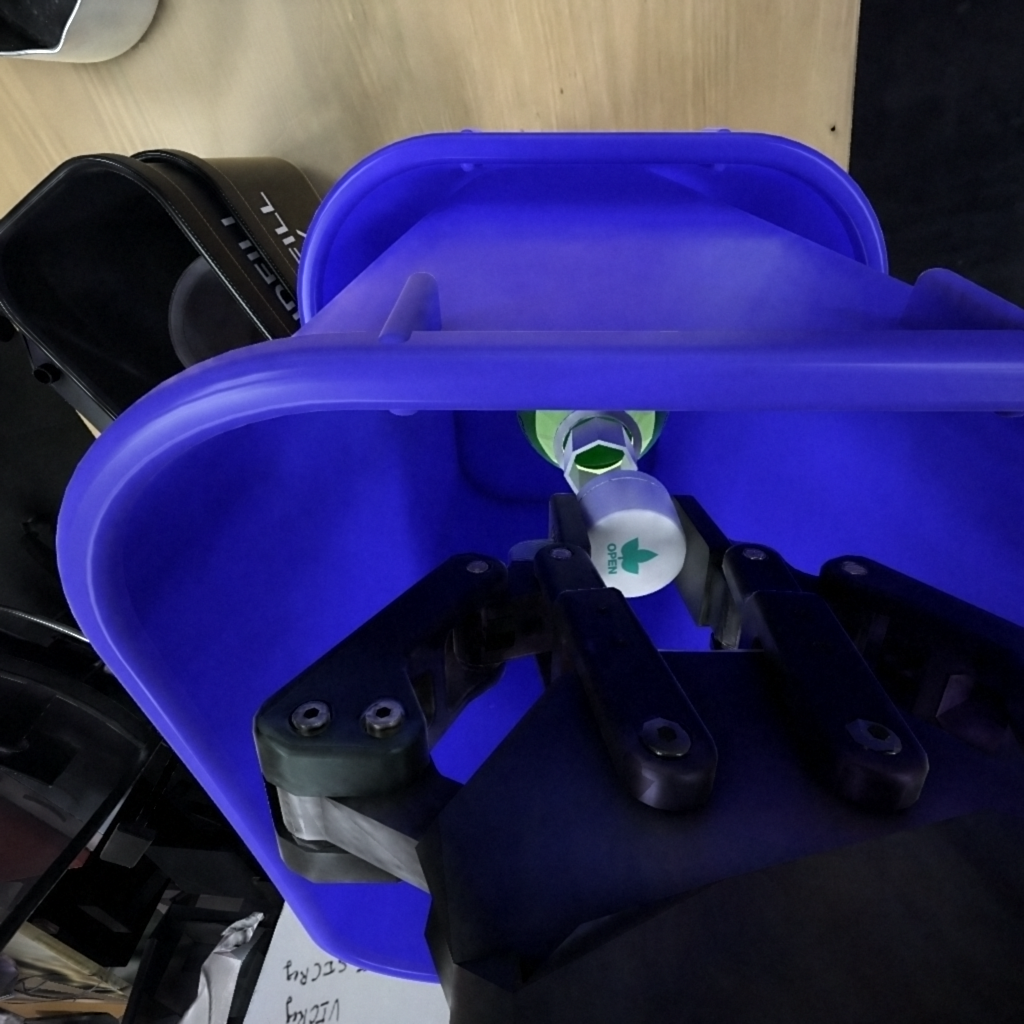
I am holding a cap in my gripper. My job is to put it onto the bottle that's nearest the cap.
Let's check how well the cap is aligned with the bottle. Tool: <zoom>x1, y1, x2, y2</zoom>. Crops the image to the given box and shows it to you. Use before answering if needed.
<zoom>500, 420, 720, 640</zoom>
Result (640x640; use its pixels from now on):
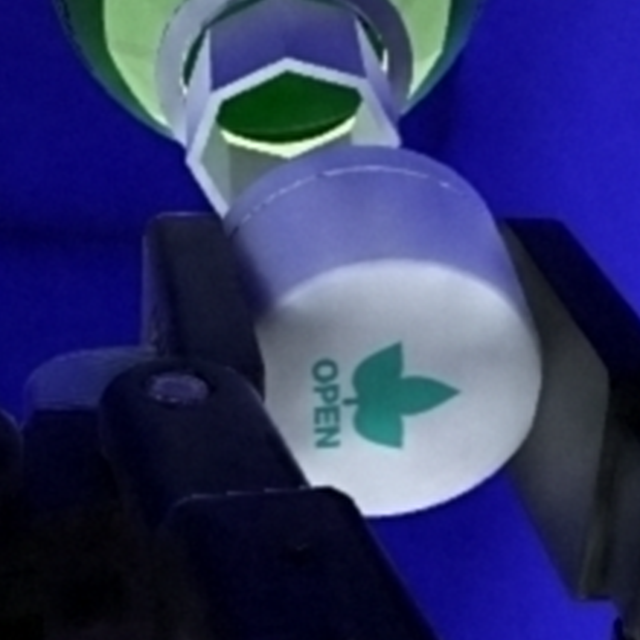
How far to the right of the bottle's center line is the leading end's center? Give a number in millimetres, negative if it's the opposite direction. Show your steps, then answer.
Leading end at (350, 271), bottle at (292, 152)
Gap along the axis ≈ 28.8 mm
Pushed straight on, it lands at (329, 128)
Its miss has a component of 39.4 px right
Scale that way ≈ 8.74 px/mm
Offset = 39.4 / 8.74 = 4.5 mm
=> 4.5
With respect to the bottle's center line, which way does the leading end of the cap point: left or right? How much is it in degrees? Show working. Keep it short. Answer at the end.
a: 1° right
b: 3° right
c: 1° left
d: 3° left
Leading end at (350, 271)
20 mm back along its center line: (381, 393)
If it were straight, that would be at (369, 396)
The difference has a component of 12.7 px right
At about 11.15 px/mm, that's 12.7 / 11.15 = 1.1 mm
Its rear end leans asin(1.1 / 20) = 3° that way, so its leading end points left
=> d
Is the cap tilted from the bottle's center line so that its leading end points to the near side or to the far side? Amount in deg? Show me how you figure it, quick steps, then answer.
If it were straight, the cap would be seen about 35° from end-on
It's seen about 35° from end-on
Its rear end leans 35 - 35 = 0°
=> 0°
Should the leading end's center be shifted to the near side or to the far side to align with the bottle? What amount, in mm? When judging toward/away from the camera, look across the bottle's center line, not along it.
far side, 2.6 mm
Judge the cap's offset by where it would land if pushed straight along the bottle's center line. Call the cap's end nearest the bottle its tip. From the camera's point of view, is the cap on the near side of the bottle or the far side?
The near side.
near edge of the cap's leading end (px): (335, 145)
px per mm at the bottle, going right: 8.7
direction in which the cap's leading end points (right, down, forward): [0.02, -0.56, 0.83]
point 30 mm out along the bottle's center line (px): (309, 304)
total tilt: 3°
